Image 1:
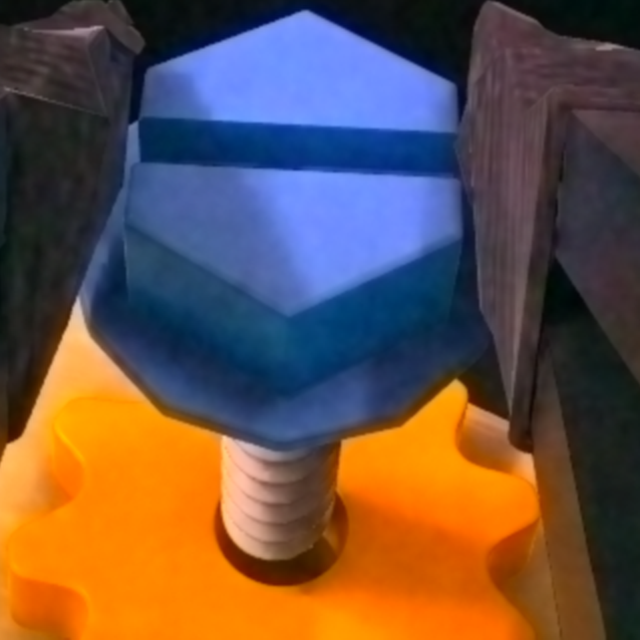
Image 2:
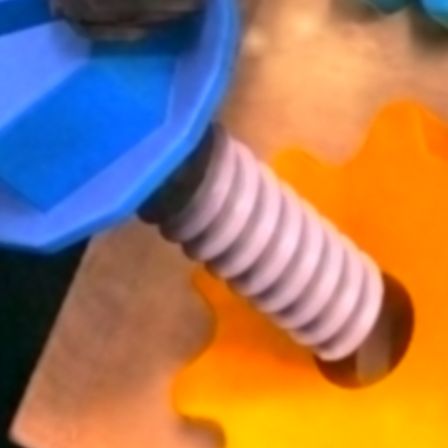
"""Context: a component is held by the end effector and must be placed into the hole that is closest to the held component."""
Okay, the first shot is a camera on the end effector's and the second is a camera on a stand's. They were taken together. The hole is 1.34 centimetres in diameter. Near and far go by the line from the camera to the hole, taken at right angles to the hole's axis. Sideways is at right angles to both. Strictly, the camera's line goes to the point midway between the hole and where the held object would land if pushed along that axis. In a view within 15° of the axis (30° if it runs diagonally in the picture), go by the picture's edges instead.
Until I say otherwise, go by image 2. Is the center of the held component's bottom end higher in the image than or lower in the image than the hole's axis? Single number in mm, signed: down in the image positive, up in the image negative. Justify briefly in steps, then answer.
Leading end at (346, 317), hole at (361, 330)
Gap along the axis ≈ 3.7 mm
Pushed straight in, it lands at (365, 326)
Its miss has a component of 5.2 px up in the image
Scale that way ≈ 9.06 px/mm
Offset = 5.2 / 9.06 = 0.6 mm
=> -0.6

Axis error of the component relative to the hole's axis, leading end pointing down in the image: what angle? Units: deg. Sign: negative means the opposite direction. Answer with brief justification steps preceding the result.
Leading end at (346, 317)
50 mm back along its center line: (63, 80)
If it were straight, that would be at (37, 165)
The difference has a component of 88.9 px up in the image
At about 11.05 px/mm, that's 88.9 / 11.05 = 8.0 mm
Its tail end leans asin(8.0 / 50) = 9° that way, so its leading end points down in the image
=> 9

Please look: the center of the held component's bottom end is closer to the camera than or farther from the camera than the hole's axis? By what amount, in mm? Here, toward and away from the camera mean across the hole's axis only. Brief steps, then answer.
Image 2: leading end at (346, 317), hole at (361, 330)
Image 1: leading end at (278, 503), hole at (282, 522)
Let g be the gap along the axis, d the offset away from image 2's camera, and s the offset downward in image 2
s ≈ -0.6 mm
In image 2 it looks 2.0 mm out along the axis: 0.62 g + 0.79 d = 2.0
In image 1 it looks 1.7 mm out along the axis: 0.55 g - 0.36 d + 0.75 s = 1.7
Solving: g = 3.7 mm, d = -0.4 mm
=> 0.4 mm closer
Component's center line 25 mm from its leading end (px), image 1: (286, 377)
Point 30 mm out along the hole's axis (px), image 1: (304, 325)
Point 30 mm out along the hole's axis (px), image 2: (193, 248)
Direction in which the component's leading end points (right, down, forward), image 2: [0.59, 0.39, 0.71]
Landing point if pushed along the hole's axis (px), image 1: (276, 525)

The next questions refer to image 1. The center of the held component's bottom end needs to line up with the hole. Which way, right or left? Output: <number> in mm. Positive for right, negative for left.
0.5

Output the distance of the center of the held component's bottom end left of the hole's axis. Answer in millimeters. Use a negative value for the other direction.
0.5
